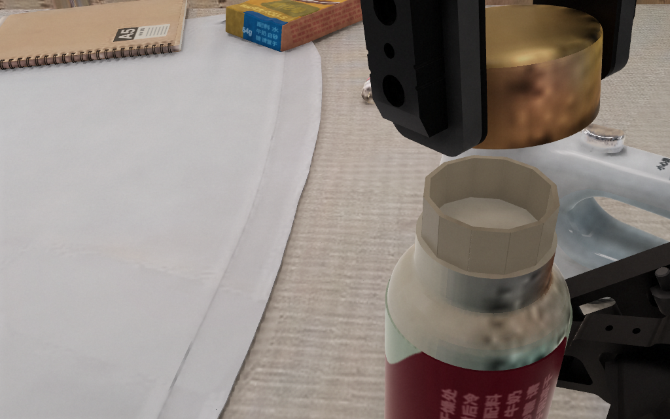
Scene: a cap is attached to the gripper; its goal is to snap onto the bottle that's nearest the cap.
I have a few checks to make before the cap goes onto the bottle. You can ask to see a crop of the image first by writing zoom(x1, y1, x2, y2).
zoom(260, 9, 670, 419)
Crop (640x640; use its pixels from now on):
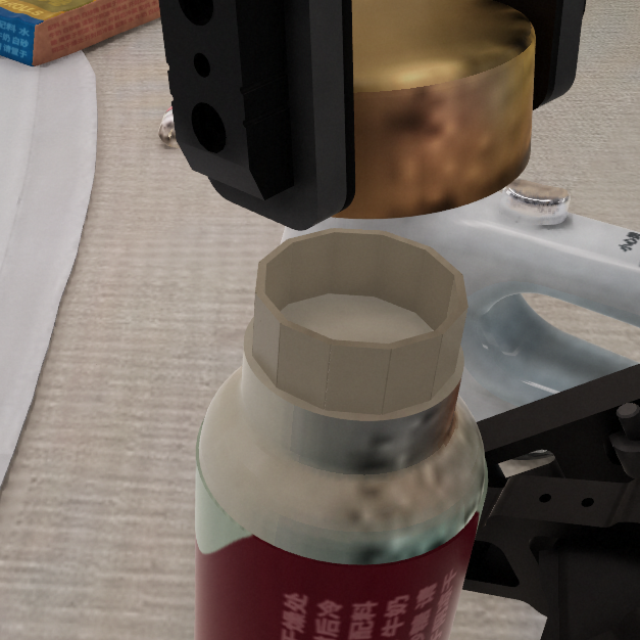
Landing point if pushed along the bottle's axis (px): (364, 300)
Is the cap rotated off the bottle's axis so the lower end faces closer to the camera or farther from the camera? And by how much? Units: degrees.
4° closer
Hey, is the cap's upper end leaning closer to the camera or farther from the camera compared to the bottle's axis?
Farther
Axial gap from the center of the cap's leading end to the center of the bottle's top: 26 mm
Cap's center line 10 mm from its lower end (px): (379, 91)
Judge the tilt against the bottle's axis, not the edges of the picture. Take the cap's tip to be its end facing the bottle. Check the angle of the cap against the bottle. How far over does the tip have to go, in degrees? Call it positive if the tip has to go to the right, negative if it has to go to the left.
-7°
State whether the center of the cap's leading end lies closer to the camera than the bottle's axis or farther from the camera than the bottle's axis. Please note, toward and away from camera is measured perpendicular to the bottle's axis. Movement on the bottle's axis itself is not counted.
Closer
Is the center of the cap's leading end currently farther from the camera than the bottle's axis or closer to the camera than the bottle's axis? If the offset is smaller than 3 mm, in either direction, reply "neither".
Closer
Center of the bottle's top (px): (360, 283)
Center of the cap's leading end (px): (381, 157)
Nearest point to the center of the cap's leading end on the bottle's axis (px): (376, 142)
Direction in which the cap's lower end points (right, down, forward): [0.15, 0.85, 0.51]
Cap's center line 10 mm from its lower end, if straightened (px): (388, 93)
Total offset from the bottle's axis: 5 mm
